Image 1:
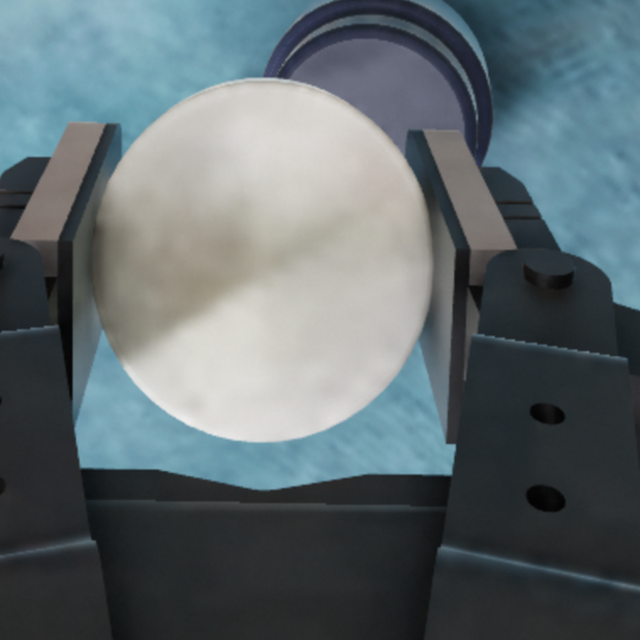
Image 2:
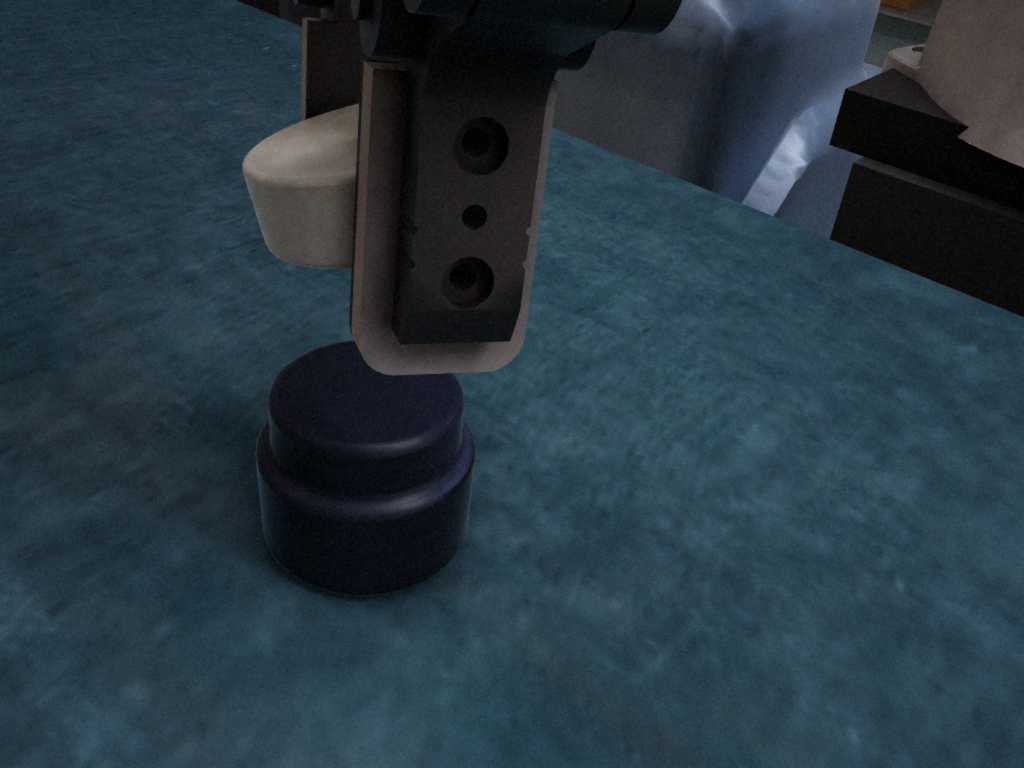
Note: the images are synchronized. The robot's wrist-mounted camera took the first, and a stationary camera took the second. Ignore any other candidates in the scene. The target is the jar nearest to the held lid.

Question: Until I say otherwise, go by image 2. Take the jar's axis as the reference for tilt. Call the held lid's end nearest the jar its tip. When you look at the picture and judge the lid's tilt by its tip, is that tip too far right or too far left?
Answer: The tip is too far right.
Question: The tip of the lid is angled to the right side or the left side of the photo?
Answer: It is angled to the right side.
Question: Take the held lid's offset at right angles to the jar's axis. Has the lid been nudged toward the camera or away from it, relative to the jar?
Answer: Toward it
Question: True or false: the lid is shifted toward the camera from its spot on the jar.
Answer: True
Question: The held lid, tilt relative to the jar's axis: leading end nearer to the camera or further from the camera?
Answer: nearer
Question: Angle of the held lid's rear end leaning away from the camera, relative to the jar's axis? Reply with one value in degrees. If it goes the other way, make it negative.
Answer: 7
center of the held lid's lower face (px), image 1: (262, 239)
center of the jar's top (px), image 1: (368, 133)
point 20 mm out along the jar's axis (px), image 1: (357, 174)
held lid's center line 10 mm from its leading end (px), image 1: (263, 253)
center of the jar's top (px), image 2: (367, 388)
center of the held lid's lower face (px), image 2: (401, 212)
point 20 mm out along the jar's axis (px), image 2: (367, 290)
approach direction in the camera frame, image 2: [-0.09, 0.81, 0.58]
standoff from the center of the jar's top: 0.0388 m
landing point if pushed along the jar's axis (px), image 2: (396, 421)
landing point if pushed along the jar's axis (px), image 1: (303, 146)
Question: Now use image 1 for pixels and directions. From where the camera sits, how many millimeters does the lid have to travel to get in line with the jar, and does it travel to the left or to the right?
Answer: 9.0 mm, to the right
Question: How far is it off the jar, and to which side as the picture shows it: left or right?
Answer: 9.0 mm to the left
